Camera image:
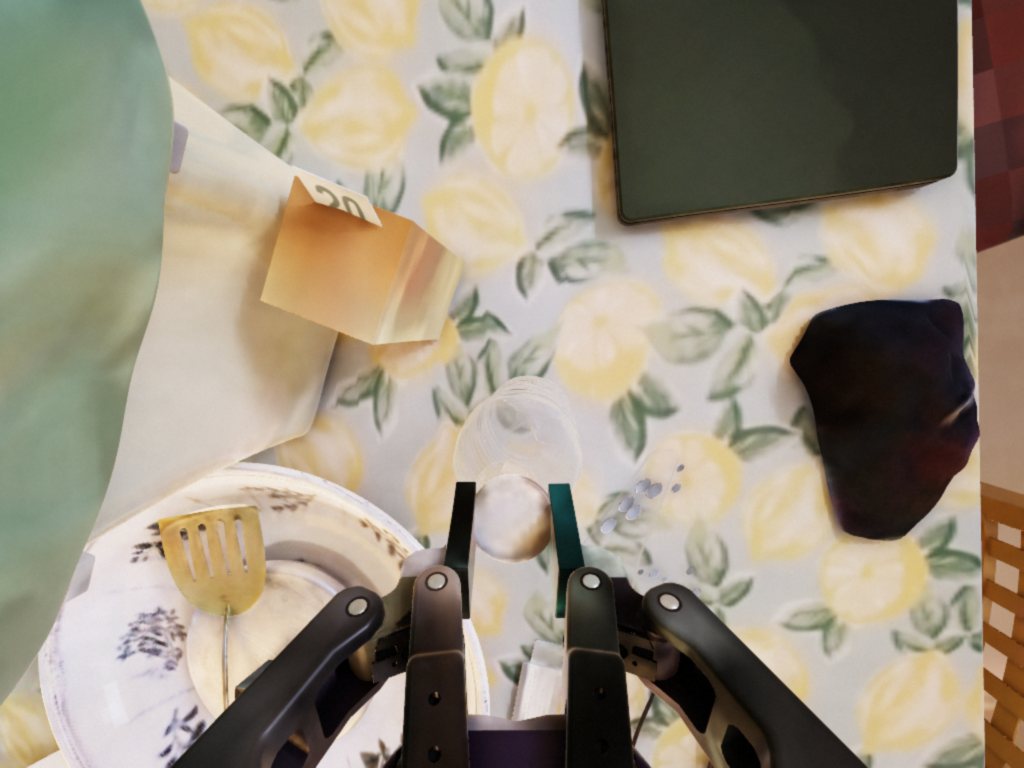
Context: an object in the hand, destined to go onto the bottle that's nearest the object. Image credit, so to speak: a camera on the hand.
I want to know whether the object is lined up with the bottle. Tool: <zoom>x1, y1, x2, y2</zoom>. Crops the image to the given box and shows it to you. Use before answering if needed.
<zoom>430, 430, 590, 590</zoom>
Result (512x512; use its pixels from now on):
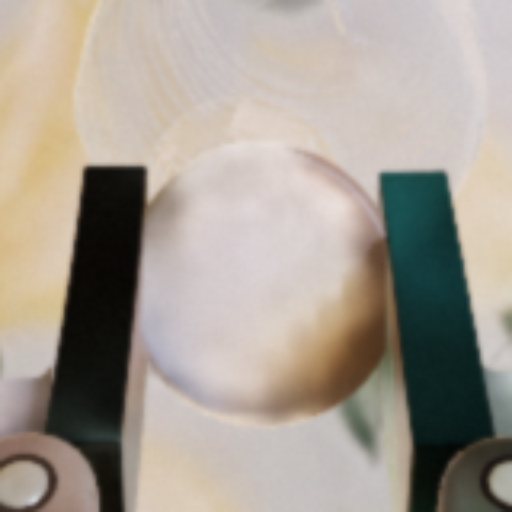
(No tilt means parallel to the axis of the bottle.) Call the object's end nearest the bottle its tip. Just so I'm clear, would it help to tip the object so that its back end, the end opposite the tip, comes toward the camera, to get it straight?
No
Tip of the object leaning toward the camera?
No
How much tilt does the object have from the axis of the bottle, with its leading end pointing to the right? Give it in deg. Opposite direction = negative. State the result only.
-2
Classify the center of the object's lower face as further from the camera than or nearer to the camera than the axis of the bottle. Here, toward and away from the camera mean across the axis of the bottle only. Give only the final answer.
Further
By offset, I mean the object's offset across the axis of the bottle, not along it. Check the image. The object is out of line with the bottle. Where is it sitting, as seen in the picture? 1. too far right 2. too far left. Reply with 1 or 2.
1
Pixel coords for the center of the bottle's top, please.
(234, 224)
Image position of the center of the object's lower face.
(262, 269)
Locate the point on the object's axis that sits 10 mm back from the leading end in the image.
(263, 281)
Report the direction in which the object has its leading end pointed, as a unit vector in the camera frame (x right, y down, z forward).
[-0.01, 0.15, 0.99]
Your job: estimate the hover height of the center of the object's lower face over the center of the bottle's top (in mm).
5.8
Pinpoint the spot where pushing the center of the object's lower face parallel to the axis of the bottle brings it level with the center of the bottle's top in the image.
(266, 249)
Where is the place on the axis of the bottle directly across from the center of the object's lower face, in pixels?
(229, 243)
